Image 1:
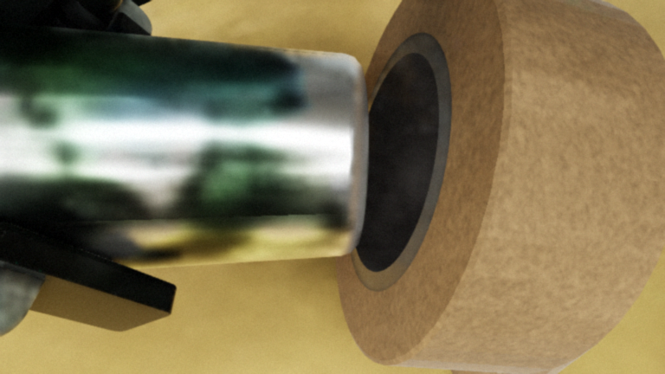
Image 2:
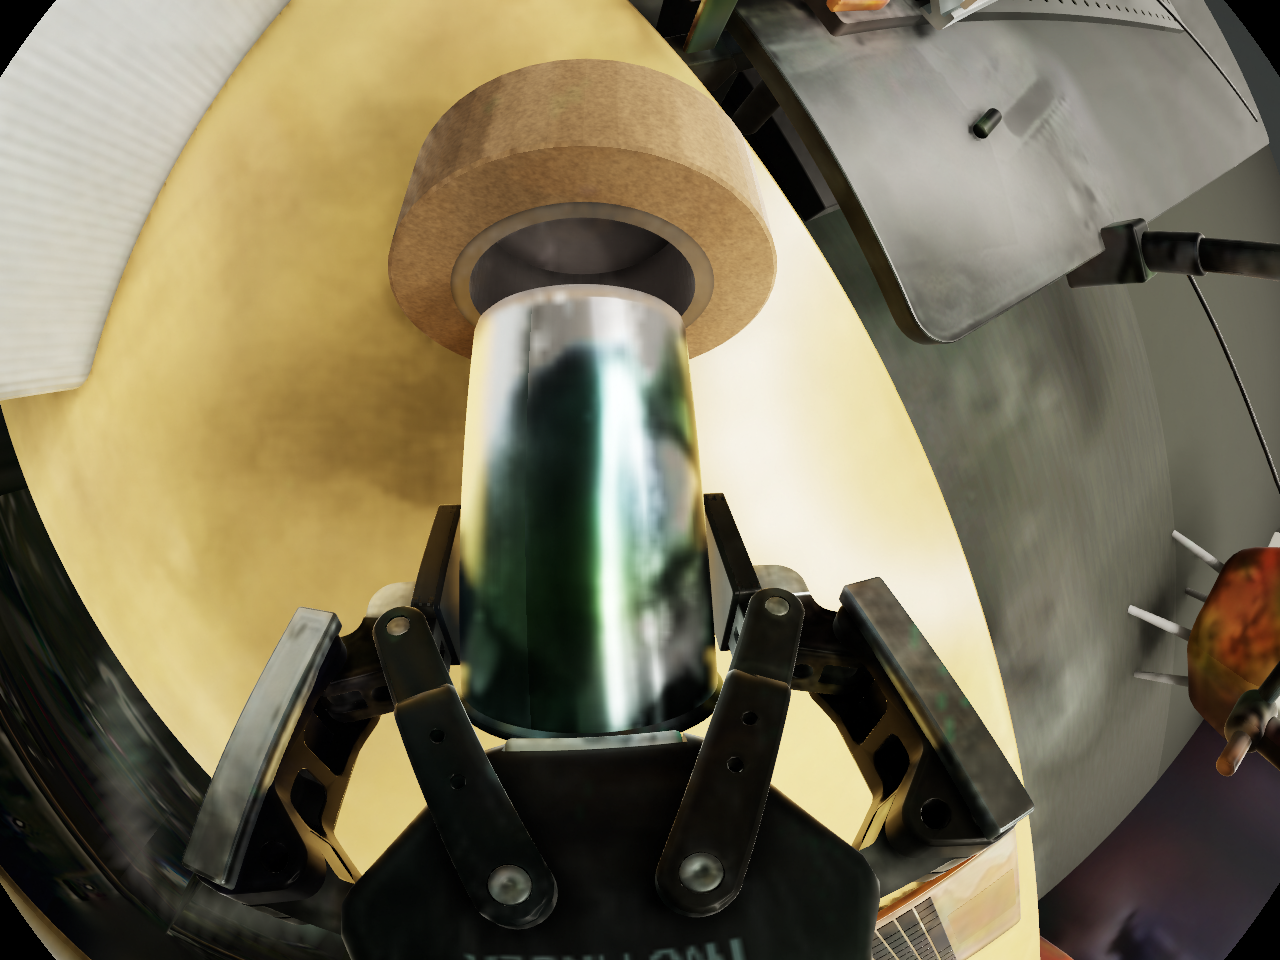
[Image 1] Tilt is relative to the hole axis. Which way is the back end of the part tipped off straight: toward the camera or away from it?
The back end is tipped away from the camera.
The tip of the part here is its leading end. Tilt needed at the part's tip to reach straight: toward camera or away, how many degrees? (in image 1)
Away, 10°
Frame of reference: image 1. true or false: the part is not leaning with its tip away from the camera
true
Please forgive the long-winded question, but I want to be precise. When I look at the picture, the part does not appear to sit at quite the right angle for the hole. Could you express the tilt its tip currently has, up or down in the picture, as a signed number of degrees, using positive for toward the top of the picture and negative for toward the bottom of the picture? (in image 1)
+9°
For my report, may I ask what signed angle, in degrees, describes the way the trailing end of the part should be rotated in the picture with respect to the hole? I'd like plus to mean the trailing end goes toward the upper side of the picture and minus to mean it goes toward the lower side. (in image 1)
+9°
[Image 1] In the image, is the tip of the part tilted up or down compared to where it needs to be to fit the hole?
up
